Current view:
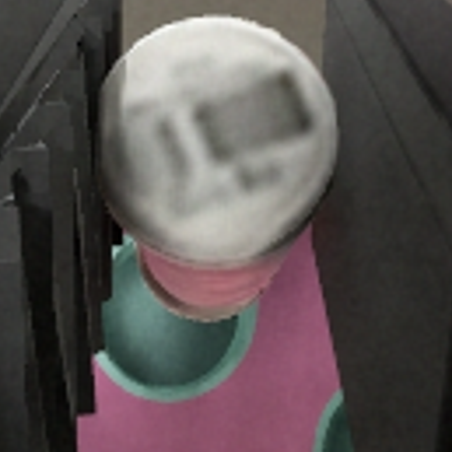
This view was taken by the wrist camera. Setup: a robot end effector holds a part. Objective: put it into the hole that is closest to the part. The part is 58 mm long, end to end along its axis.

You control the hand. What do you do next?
Tilt the part's rear end 3° right, pivoting on its leading end. Move the part 5.1 mm left and 8.3 mm down in the image. Then guide it straight in.

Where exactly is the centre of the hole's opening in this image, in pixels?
(171, 306)

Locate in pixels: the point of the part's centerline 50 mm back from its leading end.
(215, 155)

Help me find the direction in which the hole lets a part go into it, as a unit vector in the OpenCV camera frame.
[-0.06, 0.34, 0.94]

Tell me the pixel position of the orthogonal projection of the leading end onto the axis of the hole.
(172, 304)

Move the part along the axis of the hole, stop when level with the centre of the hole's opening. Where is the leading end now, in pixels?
(206, 249)

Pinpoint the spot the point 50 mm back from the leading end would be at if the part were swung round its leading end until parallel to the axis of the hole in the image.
(245, 174)
